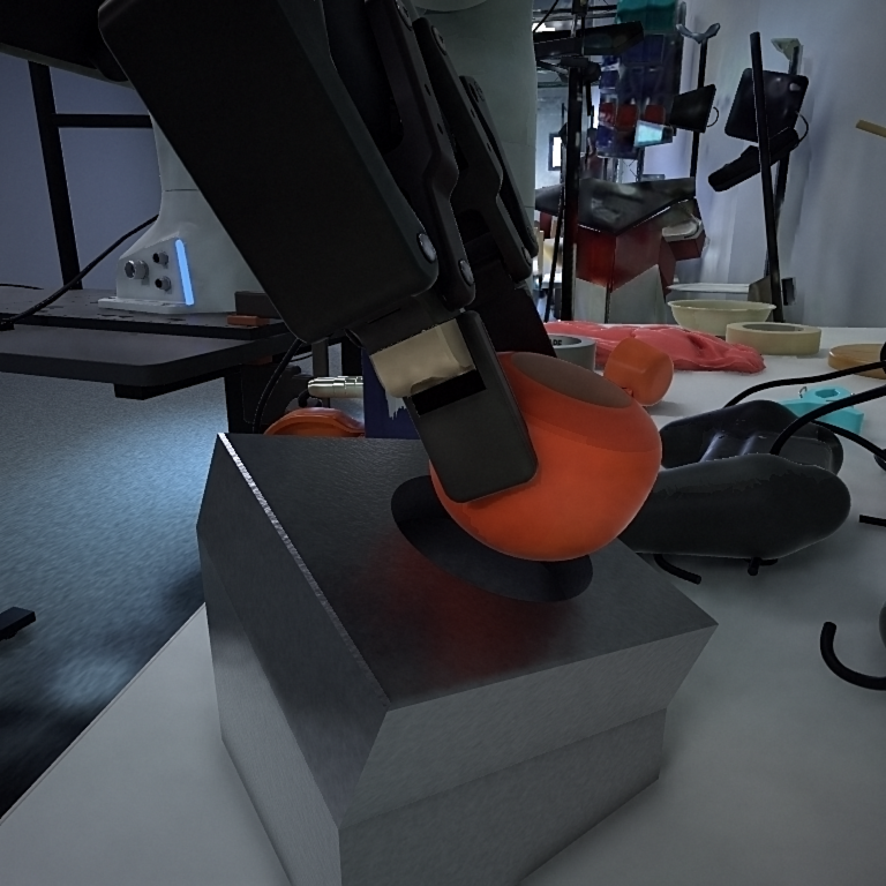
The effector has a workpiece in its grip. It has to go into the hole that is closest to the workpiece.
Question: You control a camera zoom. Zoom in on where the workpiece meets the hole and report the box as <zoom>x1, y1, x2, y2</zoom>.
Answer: <zoom>300, 310, 680, 690</zoom>
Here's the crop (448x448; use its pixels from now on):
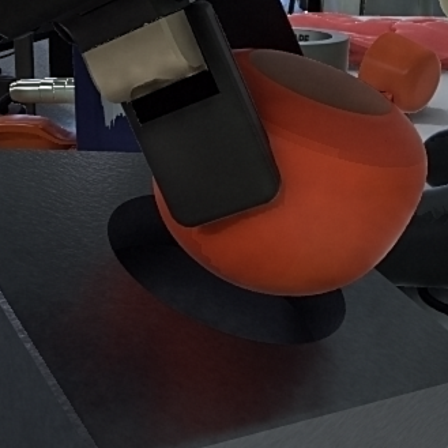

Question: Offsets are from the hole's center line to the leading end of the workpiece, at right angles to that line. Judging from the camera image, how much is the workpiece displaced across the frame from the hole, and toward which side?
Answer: 3 mm toward the right

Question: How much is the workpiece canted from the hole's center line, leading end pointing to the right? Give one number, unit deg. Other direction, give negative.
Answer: 1

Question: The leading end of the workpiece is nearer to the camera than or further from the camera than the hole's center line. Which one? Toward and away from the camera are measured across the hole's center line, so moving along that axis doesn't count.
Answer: Further

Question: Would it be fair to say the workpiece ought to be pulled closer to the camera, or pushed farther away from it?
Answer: pulled

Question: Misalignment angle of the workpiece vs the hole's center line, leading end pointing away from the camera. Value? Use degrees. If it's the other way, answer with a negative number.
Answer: 1

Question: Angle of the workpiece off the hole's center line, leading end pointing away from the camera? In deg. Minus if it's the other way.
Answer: 1

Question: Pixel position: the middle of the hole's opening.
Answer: (227, 260)

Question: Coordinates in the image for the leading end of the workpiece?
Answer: (246, 254)

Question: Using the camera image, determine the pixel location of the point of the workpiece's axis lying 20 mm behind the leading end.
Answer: (277, 178)

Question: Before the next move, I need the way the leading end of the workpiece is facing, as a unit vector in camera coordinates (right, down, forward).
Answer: [-0.30, 0.87, 0.39]

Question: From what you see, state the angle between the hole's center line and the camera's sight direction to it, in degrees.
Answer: 63

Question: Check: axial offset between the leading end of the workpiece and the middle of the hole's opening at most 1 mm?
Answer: Yes

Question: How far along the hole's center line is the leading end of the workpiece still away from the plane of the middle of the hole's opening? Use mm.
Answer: 1 mm

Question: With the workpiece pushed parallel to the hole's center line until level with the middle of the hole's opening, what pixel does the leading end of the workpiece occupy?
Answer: (245, 256)

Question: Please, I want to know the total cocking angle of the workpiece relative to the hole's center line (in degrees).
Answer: 2
